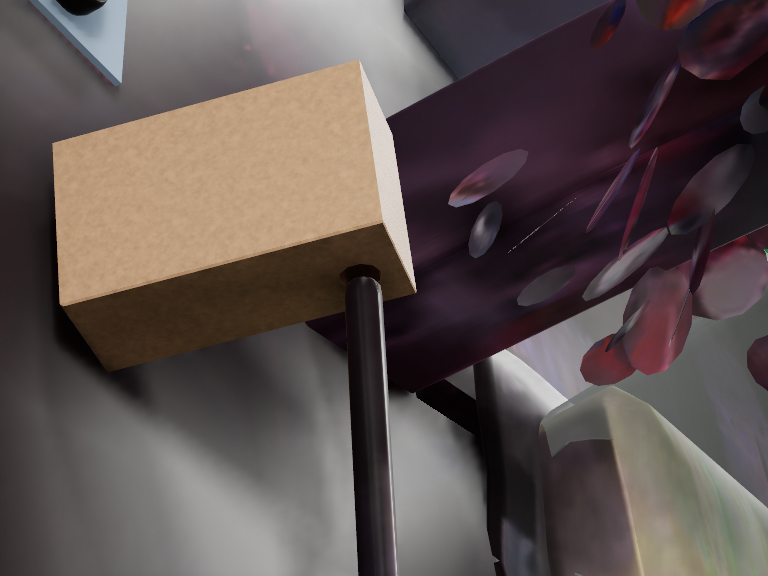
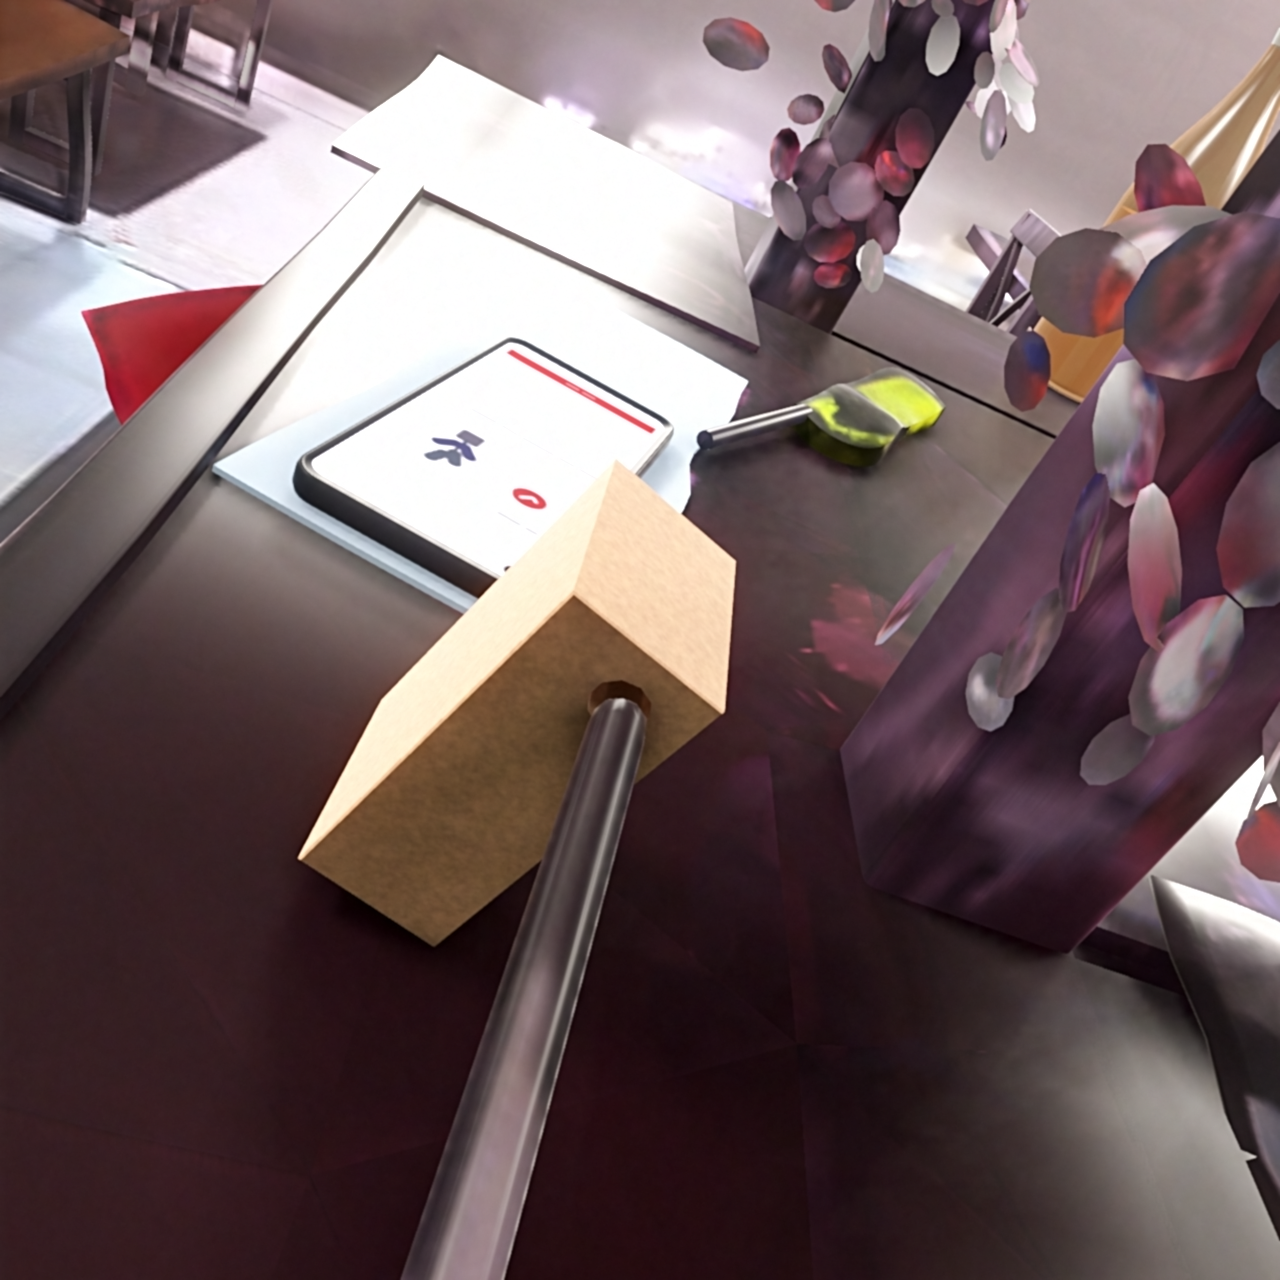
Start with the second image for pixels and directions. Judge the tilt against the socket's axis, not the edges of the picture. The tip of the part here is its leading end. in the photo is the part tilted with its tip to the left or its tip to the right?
right
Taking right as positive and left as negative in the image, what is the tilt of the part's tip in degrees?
3°
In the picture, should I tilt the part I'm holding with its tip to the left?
Yes
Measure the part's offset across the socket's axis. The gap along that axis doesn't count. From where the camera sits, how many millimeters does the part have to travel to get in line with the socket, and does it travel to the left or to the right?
0.6 mm, to the left
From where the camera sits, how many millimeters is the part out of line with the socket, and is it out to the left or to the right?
0.6 mm, to the right
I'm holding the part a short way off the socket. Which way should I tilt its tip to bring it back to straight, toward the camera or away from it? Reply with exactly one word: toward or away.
away
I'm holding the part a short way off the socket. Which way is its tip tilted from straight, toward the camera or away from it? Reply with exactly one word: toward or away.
toward
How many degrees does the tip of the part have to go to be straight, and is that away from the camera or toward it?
2°, away from the camera
